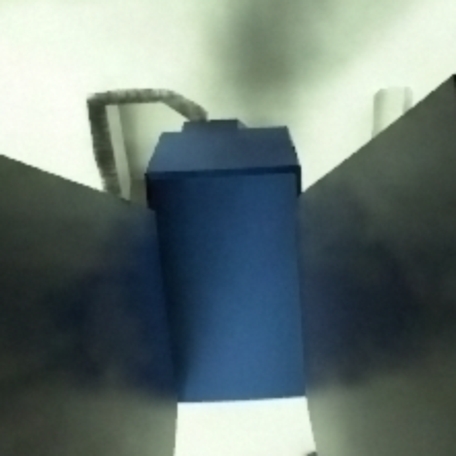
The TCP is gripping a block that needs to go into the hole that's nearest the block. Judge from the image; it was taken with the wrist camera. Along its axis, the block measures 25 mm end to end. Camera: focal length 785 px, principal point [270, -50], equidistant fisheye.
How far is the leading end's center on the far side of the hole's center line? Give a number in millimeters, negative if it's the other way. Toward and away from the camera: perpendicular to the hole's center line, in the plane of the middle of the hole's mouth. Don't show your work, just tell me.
-4.1

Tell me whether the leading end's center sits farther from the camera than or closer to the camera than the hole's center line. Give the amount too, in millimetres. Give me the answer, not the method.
closer, 4.1 mm

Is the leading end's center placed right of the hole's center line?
yes

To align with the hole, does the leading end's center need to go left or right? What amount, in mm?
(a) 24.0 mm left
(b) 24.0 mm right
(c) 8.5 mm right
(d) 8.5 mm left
d

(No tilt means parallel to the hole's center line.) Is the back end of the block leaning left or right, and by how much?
Left, 3°

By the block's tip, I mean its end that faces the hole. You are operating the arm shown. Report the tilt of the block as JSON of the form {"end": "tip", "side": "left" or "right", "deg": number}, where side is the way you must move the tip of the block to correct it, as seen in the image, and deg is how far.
{"end": "tip", "side": "left", "deg": 3}

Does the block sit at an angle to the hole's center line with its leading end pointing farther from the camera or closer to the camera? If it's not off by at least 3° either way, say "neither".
farther
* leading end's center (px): [231, 200]
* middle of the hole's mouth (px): [156, 166]
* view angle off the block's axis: 18°
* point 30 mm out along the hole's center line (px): [148, 368]
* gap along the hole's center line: 10.6 mm
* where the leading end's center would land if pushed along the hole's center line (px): [227, 140]
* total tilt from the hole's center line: 25°
